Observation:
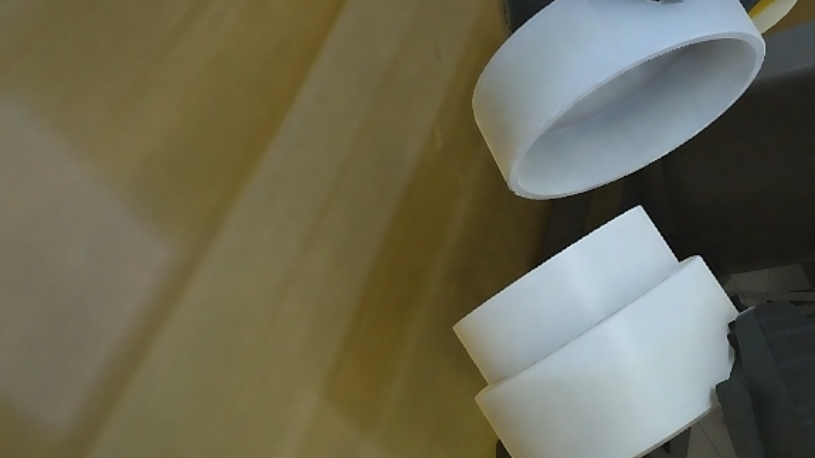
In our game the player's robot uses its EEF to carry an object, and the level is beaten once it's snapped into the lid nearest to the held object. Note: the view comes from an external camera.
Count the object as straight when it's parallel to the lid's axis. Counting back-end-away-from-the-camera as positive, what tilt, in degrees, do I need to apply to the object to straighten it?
-13 degrees
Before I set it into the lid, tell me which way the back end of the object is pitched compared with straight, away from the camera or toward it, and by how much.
Away from the camera by 13°
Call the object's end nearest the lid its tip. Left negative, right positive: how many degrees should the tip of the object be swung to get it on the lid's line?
6°
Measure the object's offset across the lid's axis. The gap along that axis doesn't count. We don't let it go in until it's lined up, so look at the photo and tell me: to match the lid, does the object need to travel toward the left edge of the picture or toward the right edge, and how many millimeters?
Toward the right edge, 17.9 mm
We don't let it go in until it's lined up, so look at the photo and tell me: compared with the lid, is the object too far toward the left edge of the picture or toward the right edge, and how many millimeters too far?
Toward the left edge, 17.9 mm
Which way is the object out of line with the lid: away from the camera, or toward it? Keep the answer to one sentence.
It is out of line away from the camera.
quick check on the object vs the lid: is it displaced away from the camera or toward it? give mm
away from the camera, 9.5 mm
